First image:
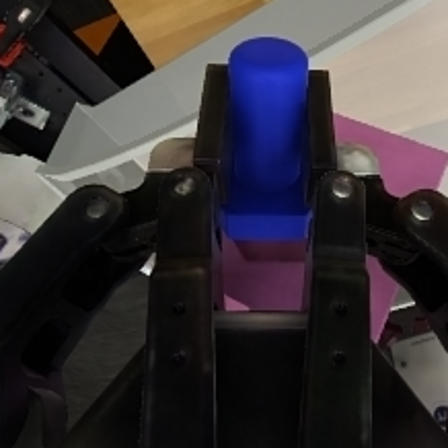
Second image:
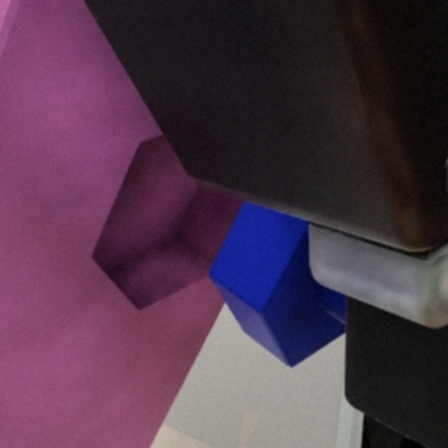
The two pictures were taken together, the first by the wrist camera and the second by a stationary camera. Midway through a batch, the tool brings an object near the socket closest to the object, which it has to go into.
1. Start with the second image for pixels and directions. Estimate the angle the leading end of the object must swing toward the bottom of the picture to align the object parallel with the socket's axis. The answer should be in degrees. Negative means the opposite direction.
0.3

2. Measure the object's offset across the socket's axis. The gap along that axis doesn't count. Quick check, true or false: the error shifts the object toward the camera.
True

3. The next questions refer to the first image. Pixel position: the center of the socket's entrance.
(277, 219)

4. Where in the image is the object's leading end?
(266, 194)

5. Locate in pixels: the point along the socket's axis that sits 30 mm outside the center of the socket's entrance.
(280, 170)

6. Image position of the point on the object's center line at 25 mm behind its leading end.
(267, 141)

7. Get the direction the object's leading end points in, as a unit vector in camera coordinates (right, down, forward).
[-0.05, 0.71, 0.71]

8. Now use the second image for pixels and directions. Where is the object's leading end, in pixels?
(302, 223)

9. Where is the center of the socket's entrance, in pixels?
(184, 215)

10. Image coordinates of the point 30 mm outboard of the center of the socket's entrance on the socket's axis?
(284, 282)

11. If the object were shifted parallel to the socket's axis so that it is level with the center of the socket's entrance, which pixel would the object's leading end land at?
(203, 166)

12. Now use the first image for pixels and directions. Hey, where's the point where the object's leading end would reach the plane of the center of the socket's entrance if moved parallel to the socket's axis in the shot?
(265, 239)

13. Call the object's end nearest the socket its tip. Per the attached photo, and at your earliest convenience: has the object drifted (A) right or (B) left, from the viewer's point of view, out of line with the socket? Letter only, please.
B

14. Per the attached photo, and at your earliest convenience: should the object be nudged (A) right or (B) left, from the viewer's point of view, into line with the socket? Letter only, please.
A
